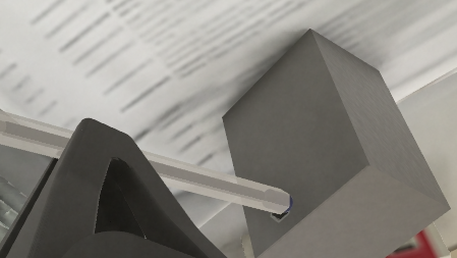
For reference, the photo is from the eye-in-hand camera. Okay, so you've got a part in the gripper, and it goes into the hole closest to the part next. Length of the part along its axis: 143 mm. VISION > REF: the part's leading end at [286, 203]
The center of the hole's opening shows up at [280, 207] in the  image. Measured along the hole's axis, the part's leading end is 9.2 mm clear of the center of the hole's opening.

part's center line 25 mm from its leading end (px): [228, 187]
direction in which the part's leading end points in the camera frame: [0.78, 0.27, 0.57]
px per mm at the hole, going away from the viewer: 1.9
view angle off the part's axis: 42°
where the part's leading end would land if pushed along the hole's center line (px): [307, 213]
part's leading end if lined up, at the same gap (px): [259, 197]
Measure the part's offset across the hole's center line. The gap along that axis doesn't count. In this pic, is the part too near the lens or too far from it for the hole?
Too near
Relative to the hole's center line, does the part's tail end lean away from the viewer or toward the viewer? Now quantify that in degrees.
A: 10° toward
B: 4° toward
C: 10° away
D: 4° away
A
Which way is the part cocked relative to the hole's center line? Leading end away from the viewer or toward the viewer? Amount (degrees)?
away, 10°
